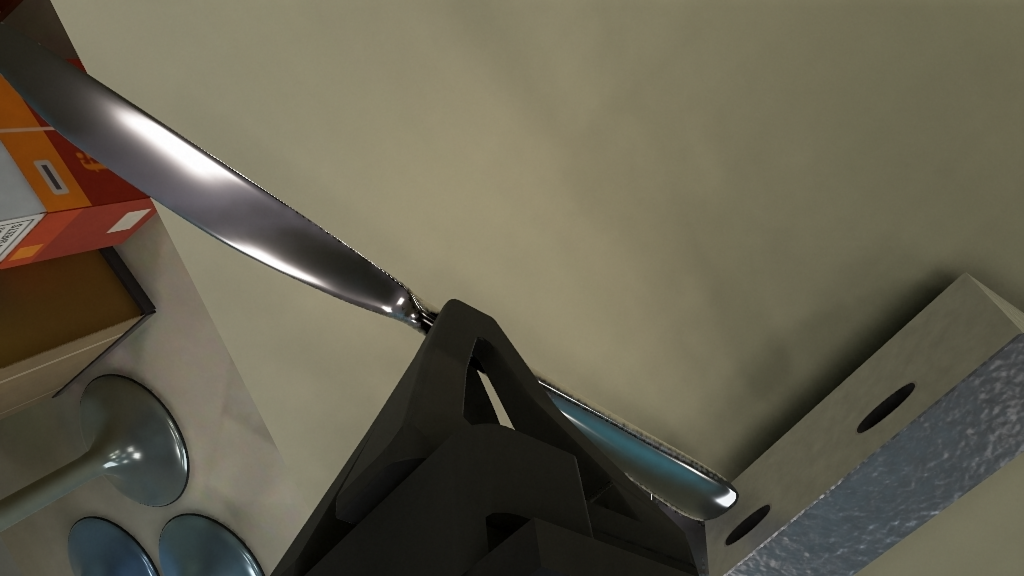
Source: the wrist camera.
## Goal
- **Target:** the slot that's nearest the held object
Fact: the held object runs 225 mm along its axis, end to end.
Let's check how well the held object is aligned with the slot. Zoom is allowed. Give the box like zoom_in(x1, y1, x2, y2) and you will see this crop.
zoom_in(530, 266, 840, 576)
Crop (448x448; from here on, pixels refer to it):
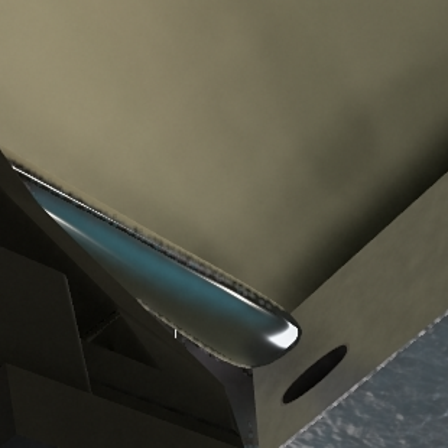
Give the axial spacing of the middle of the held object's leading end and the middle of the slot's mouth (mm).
5 mm
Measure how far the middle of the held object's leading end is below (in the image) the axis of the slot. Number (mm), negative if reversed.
0
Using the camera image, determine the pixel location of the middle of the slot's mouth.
[314, 374]
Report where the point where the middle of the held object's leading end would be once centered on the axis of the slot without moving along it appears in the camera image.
[293, 361]
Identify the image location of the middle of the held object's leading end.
[281, 353]
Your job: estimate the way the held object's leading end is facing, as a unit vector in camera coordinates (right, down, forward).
[0.79, 0.54, 0.30]
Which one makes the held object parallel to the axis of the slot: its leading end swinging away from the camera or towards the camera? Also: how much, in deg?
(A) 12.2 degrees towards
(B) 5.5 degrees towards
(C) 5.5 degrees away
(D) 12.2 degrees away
A
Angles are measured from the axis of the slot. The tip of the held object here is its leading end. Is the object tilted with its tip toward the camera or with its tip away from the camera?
It's tilted 12.2° with its tip away from the camera.
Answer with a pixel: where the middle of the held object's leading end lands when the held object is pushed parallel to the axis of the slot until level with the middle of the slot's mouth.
[302, 366]
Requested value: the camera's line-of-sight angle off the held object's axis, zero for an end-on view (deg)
49.6 degrees
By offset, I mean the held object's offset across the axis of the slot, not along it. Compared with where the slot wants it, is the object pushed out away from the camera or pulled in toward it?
Pushed out
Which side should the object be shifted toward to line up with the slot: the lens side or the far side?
the lens side
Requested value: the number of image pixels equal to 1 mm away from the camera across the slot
2.7
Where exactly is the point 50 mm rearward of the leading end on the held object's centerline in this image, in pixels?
[104, 239]
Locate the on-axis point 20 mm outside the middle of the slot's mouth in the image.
[235, 324]
